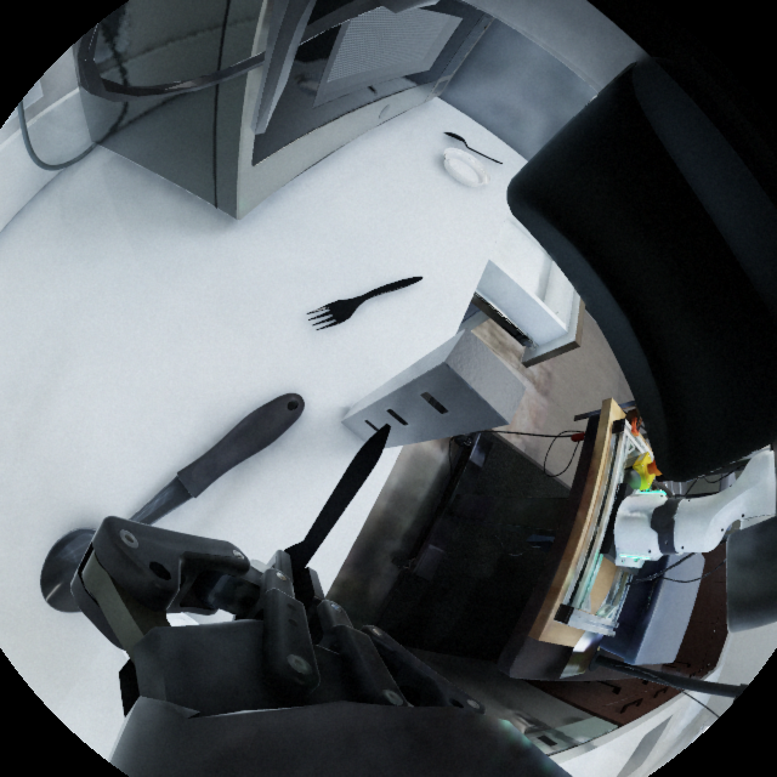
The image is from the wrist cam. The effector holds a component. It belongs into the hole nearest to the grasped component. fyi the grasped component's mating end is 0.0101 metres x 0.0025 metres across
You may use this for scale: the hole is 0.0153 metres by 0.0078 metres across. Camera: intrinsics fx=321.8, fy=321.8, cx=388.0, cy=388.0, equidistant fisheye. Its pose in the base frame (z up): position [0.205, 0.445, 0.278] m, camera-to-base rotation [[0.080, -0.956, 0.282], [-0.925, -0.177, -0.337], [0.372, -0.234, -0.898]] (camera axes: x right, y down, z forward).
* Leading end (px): (388, 425)
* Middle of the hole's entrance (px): (397, 417)
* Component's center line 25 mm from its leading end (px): (369, 455)
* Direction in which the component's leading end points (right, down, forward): [0.46, -0.66, 0.59]
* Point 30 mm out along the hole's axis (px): (369, 456)
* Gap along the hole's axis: 5.1 mm
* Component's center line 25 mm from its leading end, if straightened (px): (365, 456)
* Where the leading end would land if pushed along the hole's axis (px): (392, 419)
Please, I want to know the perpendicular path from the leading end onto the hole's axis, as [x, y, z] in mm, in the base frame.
[0.0, 0.0, 7.3]
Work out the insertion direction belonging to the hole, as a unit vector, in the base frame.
[0.85, -0.52, 0.00]
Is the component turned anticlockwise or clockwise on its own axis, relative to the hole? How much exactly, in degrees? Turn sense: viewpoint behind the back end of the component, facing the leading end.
Hard to tell from this view: somewhere between 10° clockwise and 27° anticlockwise. I'd look again from closer, or from another side.
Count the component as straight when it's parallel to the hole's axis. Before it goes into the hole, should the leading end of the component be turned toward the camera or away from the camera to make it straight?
toward
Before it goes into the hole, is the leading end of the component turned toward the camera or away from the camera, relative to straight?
away
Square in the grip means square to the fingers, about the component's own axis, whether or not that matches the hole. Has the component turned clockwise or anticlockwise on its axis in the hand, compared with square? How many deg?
Can't tell exactly from this view: probably between 2° anticlockwise and 38° anticlockwise. I'd look again from closer, or from another side.
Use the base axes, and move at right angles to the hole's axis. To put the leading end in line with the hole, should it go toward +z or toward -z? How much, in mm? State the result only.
+z, 7.3 mm
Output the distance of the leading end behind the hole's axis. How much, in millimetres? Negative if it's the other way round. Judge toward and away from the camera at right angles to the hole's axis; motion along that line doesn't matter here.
7.1
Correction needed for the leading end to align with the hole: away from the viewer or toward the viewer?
Toward
